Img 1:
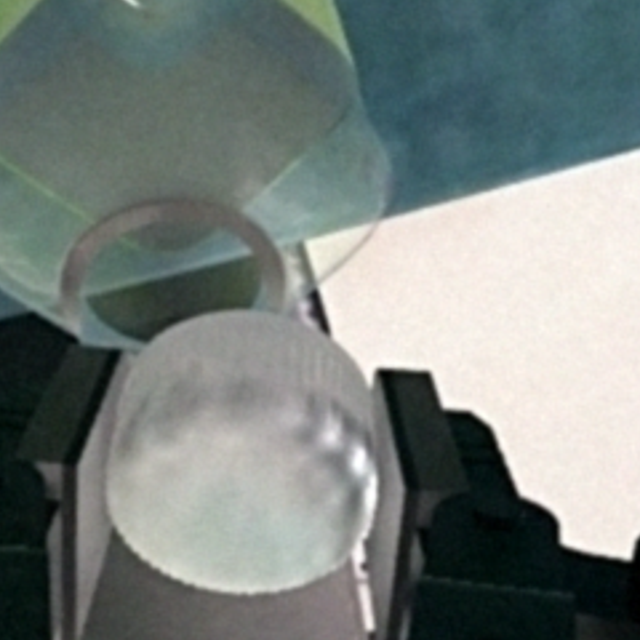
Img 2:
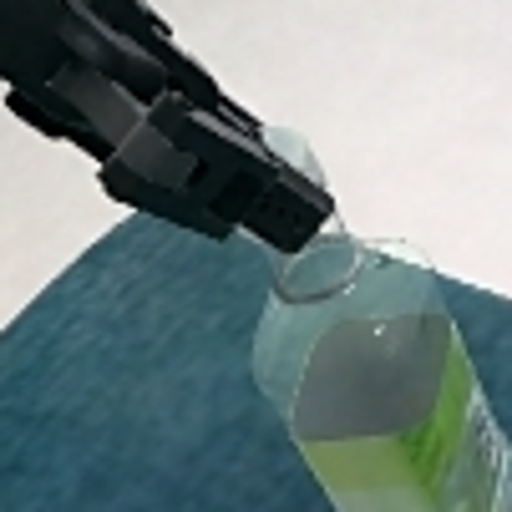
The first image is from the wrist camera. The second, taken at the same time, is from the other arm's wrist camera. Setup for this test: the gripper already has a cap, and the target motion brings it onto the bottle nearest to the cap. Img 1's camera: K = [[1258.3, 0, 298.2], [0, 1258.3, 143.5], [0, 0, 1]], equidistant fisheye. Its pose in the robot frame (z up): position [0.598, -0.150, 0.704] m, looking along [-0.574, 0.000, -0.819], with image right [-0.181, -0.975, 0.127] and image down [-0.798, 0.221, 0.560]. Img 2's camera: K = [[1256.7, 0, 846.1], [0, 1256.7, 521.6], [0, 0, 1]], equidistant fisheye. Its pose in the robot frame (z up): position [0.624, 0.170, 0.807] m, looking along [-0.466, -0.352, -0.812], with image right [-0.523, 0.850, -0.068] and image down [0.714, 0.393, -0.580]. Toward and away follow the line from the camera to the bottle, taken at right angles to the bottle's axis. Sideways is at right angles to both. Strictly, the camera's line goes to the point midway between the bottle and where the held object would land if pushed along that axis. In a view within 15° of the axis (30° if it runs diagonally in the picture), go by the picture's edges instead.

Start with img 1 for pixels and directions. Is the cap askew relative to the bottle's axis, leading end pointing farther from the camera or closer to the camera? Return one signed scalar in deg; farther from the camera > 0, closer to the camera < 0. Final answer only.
+7.6
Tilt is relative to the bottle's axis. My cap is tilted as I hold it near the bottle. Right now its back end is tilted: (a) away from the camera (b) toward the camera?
b
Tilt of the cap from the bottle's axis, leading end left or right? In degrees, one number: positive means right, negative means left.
+8.0
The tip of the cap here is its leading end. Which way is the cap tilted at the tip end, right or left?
Right
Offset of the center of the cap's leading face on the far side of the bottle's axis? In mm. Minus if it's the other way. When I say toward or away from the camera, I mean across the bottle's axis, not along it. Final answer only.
+0.7
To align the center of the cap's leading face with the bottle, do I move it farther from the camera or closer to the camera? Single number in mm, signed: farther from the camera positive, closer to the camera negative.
-0.7
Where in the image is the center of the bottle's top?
(173, 293)
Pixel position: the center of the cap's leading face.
(247, 412)
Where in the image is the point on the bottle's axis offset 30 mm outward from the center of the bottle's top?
(186, 453)
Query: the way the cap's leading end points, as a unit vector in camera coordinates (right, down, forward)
[0.02, -0.45, 0.89]
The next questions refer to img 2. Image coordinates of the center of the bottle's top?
(317, 265)
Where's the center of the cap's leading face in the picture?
(280, 200)
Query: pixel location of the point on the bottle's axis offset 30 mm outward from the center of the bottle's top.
(283, 193)
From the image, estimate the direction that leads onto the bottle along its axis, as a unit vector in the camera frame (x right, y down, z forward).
[0.07, 0.58, 0.81]
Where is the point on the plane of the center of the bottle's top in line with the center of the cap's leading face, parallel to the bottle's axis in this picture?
(306, 255)
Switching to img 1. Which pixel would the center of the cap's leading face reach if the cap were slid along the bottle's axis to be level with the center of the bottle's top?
(231, 291)
